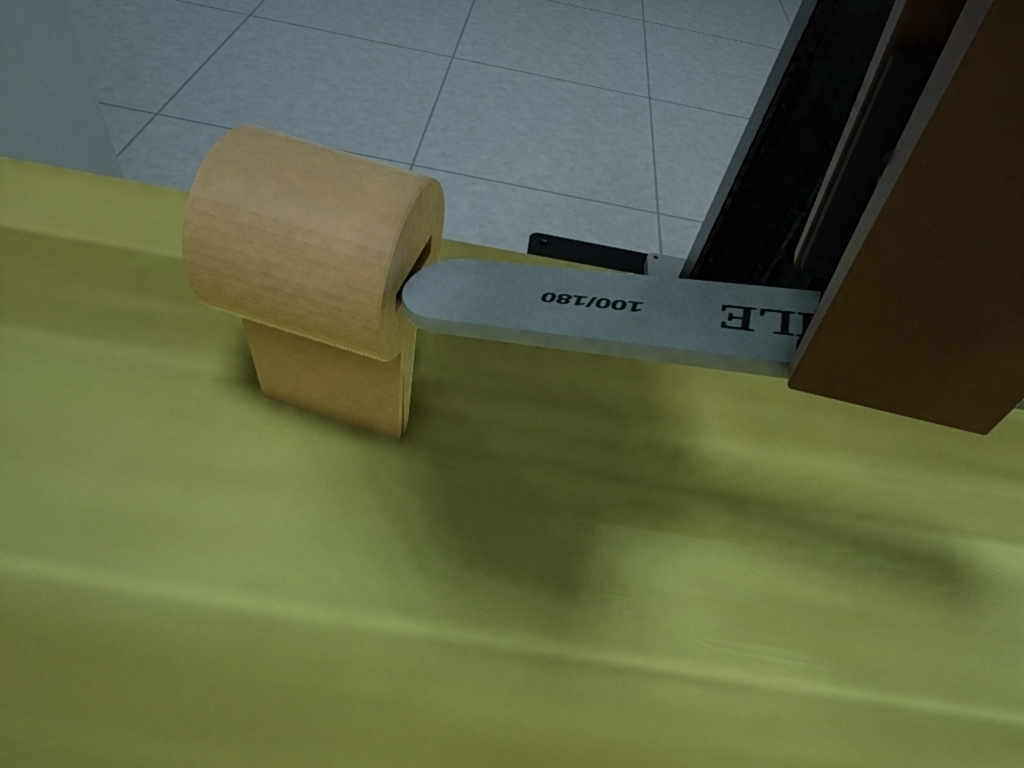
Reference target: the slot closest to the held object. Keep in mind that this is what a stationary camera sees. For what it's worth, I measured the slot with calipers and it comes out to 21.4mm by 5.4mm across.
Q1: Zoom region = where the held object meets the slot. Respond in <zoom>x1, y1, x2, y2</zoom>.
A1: <zoom>280, 40, 870, 630</zoom>
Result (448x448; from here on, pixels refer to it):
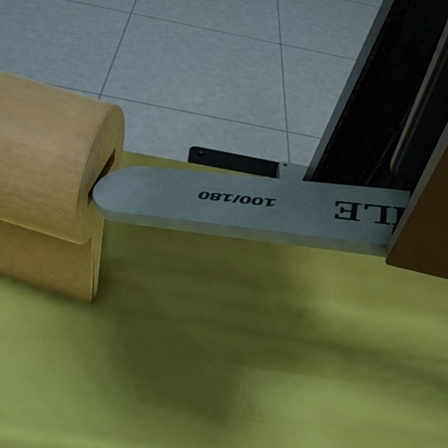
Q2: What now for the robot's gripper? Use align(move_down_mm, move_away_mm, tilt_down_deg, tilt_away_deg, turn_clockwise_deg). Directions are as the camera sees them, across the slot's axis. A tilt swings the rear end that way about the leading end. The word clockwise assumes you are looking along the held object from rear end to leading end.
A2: align(-3.5, 11.1, 10, 13, -1)
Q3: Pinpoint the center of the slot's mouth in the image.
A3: (101, 176)
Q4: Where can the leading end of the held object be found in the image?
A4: (97, 189)
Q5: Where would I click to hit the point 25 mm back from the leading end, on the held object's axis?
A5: (190, 199)
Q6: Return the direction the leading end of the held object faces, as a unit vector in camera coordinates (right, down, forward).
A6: [-0.94, -0.14, 0.30]
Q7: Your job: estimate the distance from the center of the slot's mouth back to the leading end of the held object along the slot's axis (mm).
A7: 2.4 mm
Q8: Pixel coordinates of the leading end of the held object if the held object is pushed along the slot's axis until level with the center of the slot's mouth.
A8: (88, 186)
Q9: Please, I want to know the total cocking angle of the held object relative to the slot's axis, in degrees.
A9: 17°
